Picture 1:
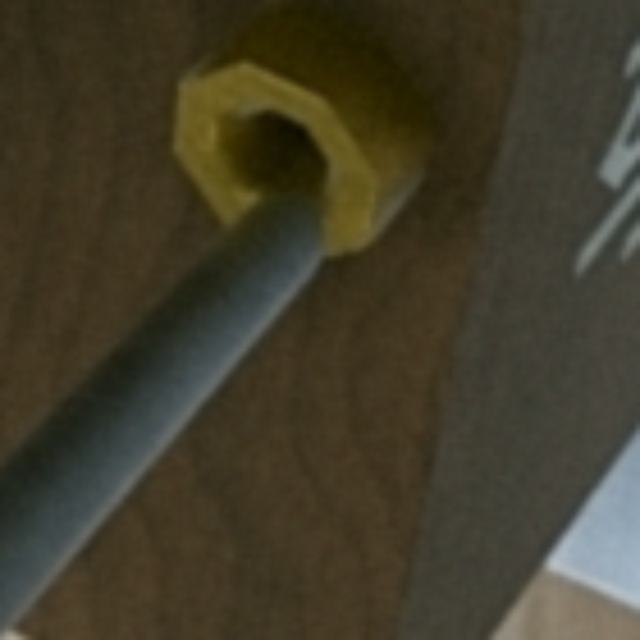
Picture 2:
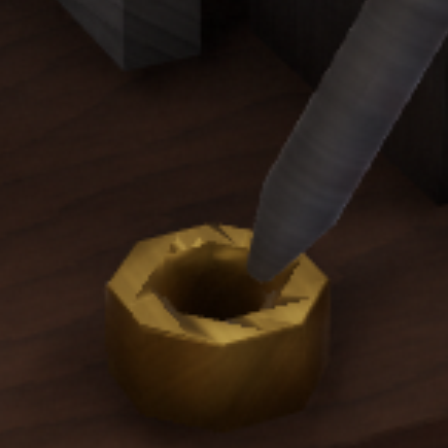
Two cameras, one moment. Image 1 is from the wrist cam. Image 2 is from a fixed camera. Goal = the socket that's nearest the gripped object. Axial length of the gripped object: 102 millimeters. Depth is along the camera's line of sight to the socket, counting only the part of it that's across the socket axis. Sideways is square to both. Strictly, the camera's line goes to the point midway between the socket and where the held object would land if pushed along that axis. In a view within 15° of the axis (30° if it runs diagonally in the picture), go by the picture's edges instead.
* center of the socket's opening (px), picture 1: (271, 165)
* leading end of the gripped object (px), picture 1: (309, 207)
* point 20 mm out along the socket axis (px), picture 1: (114, 338)
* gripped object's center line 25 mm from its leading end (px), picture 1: (195, 332)
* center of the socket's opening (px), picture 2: (217, 281)
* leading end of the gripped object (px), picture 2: (257, 275)
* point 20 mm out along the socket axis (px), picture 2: (216, 49)
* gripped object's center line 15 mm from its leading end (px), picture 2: (350, 114)
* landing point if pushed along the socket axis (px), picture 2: (257, 308)
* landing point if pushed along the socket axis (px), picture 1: (331, 182)

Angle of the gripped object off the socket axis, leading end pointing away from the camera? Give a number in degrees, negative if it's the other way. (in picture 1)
26

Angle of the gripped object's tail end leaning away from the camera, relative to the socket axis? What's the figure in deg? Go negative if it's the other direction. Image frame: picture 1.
-26

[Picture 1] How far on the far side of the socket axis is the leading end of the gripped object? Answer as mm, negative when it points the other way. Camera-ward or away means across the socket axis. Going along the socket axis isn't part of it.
-2.8
